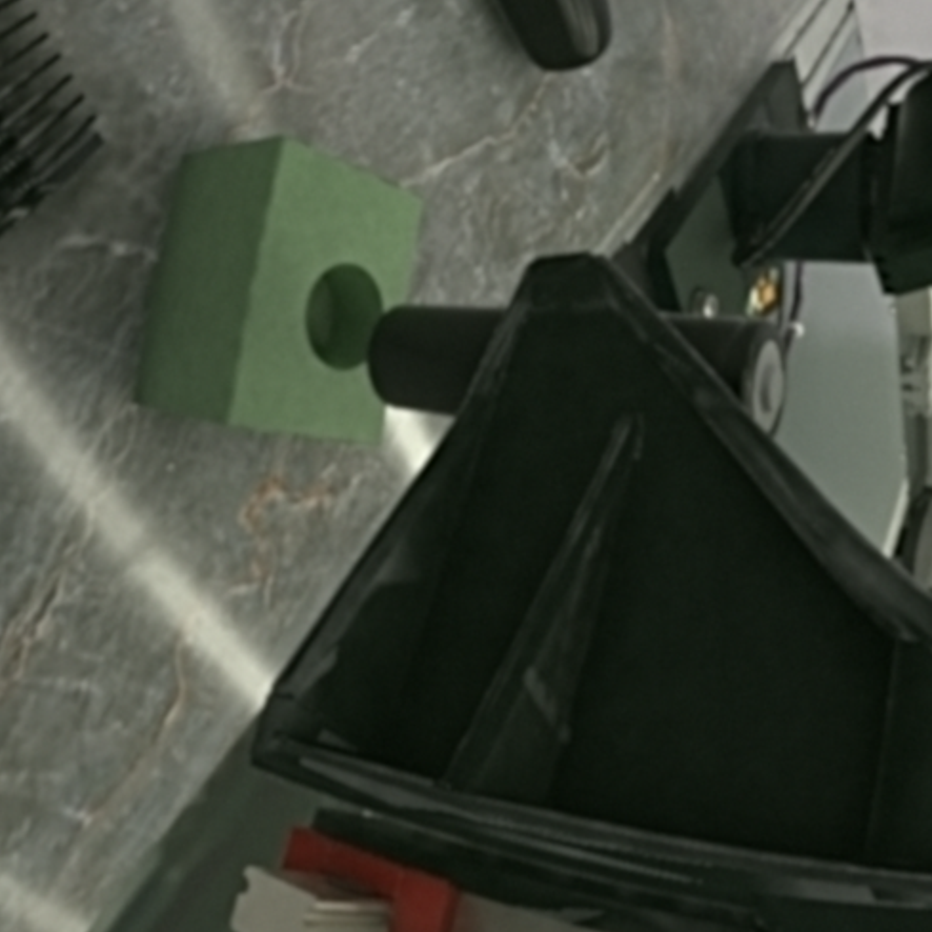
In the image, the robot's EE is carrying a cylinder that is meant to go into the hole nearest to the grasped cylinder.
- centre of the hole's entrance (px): (346, 316)
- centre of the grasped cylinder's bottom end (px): (400, 356)
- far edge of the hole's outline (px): (384, 320)
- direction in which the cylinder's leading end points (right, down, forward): [-0.82, -0.07, 0.56]
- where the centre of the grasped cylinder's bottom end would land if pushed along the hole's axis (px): (320, 348)
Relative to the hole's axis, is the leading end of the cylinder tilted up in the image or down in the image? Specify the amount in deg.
down, 1°
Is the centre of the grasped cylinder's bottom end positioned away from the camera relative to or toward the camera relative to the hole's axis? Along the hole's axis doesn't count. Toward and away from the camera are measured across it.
toward
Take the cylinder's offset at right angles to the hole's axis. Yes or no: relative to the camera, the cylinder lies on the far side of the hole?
No
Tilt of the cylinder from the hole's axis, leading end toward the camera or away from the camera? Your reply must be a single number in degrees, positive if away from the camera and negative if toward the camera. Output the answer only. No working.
-1
